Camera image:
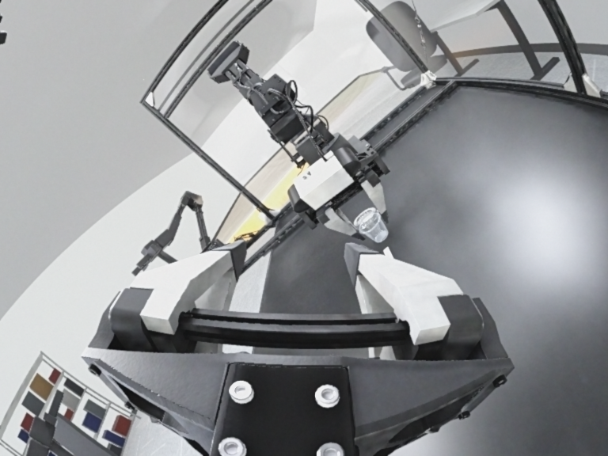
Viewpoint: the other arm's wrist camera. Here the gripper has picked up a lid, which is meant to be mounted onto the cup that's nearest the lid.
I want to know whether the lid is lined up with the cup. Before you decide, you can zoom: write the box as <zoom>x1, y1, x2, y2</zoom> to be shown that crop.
<zoom>300, 150, 400, 250</zoom>
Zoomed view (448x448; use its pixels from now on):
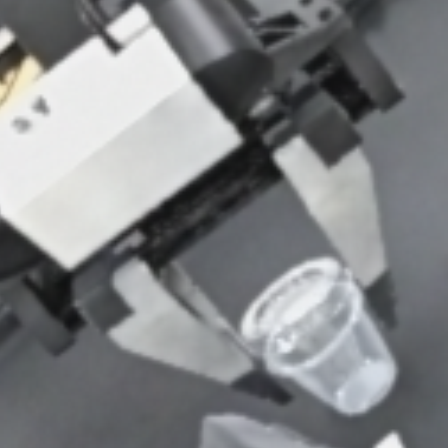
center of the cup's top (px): [311, 325]
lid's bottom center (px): [300, 312]
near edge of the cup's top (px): [332, 348]
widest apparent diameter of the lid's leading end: 129 px
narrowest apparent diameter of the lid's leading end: 47 px
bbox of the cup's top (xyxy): [264, 280, 360, 372]
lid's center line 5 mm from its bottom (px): [292, 302]
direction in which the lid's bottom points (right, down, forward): [0.64, 0.73, 0.24]
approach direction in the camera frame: [0.70, 0.62, 0.34]
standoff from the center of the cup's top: 4 mm
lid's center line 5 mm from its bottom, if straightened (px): [292, 303]
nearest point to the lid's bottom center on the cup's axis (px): [303, 318]
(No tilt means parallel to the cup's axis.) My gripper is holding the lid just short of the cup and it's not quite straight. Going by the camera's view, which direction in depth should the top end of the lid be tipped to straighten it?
Toward the camera
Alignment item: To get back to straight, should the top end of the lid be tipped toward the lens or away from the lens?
The top end should be tipped 7° toward the lens.
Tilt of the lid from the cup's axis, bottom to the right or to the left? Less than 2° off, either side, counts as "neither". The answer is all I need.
left
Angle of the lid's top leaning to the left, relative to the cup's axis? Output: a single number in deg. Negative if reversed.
-5
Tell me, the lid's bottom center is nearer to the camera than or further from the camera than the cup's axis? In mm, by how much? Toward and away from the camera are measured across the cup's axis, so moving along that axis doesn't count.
Unclear from this view: probably between 1 mm nearer and 10 mm further. I'd look again from closer, or from another side.
